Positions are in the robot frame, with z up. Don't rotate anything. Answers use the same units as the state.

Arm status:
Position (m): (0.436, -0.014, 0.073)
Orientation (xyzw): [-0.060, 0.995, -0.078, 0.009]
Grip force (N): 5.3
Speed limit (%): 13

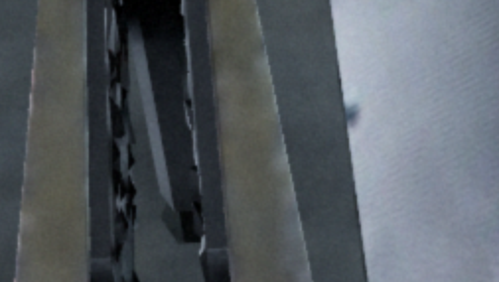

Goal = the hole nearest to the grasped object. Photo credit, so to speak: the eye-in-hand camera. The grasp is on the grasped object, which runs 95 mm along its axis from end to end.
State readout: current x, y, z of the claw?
(0.436, -0.014, 0.073)
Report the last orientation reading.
[-0.060, 0.995, -0.078, 0.009]
